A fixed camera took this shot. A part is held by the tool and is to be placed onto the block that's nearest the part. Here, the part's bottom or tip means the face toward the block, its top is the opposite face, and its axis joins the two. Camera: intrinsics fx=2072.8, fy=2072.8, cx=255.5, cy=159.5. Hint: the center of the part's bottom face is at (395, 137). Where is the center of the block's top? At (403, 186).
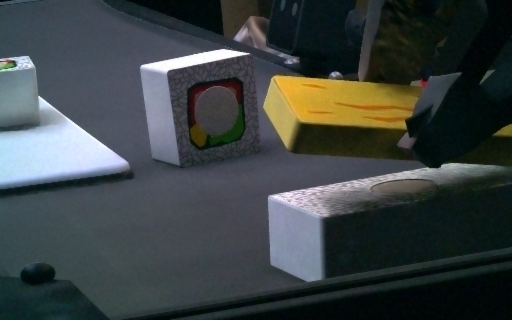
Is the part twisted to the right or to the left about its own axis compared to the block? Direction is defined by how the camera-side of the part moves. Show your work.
Across its bottom, its midline runs from (274, 129) to (510, 144)
Matched to the block, that would run from (277, 134) to (506, 139)
So it's rolled about 4° to the left
Answer: left
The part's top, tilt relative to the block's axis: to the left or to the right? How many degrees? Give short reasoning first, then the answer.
Bottom at (395, 137)
10 mm back along its center line: (405, 107)
If it were straight, that would be at (392, 103)
The difference has a component of 12.2 px to the right
At about 3.52 px/mm, that's 12.2 / 3.52 = 3.5 mm
Its top leans asin(3.5 / 10) = 20° that way, so its bottom points to the left
Answer: right, 20°
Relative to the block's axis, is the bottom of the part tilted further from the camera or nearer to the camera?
further
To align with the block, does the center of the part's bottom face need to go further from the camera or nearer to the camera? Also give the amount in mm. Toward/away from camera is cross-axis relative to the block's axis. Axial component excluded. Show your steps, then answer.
Bottom at (395, 137), block at (403, 186)
Gap along the axis ≈ 14.7 mm
Pushed straight on, it lands at (398, 187)
Its miss has a component of 0.7 px nearer to the camera
Scale that way ≈ 0.75 px/mm
Offset = 0.7 / 0.75 = 0.9 mm
Answer: further, 0.9 mm
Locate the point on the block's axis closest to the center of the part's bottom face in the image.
(399, 136)
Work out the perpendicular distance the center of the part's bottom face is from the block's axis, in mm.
1.6 mm
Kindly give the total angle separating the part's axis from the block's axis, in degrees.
27°
